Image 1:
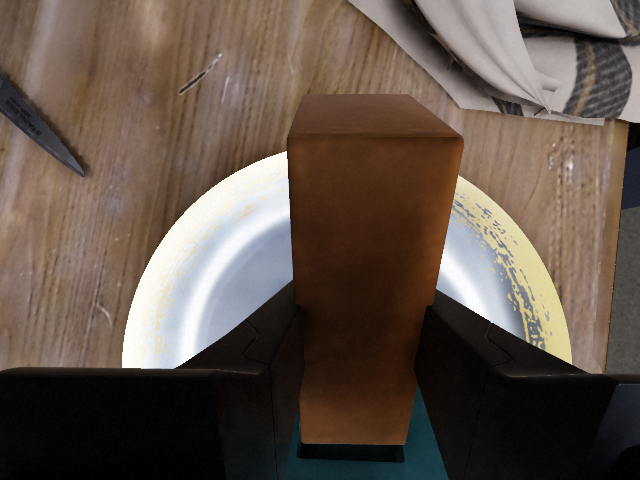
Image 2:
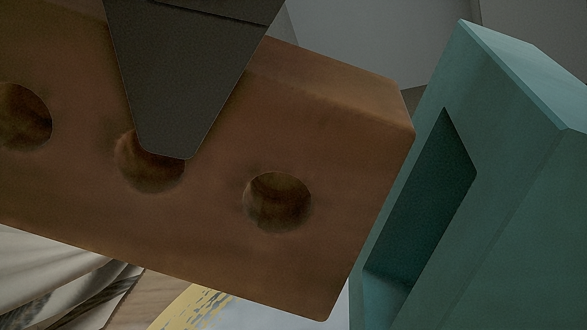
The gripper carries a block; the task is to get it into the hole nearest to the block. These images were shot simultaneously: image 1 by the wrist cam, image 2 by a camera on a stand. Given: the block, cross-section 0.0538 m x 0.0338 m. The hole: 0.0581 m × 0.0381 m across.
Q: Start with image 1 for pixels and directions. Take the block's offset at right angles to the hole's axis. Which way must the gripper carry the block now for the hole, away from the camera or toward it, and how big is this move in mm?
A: Away from the camera, 5.3 mm.
